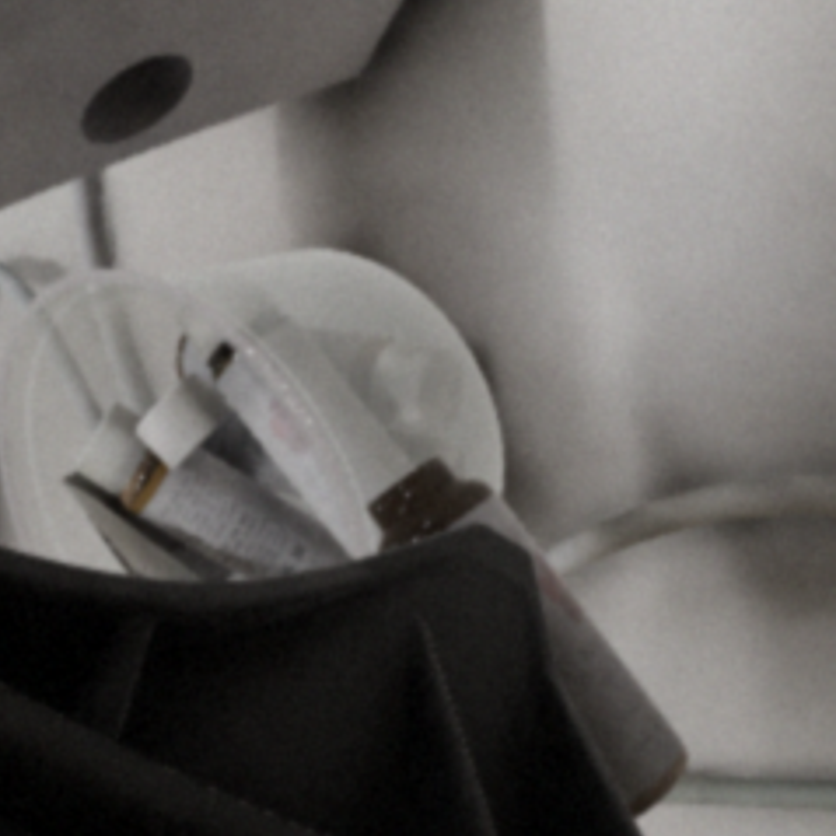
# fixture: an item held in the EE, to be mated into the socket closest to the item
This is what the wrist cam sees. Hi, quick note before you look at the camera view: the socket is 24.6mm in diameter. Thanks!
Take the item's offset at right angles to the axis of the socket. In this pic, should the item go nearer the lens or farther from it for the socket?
Nearer

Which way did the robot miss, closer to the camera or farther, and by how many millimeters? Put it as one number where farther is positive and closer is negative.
+3 mm

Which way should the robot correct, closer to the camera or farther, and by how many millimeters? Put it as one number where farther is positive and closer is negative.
-3 mm

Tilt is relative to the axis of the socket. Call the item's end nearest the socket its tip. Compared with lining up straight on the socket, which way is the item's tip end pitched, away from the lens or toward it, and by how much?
Away from the lens, 2°
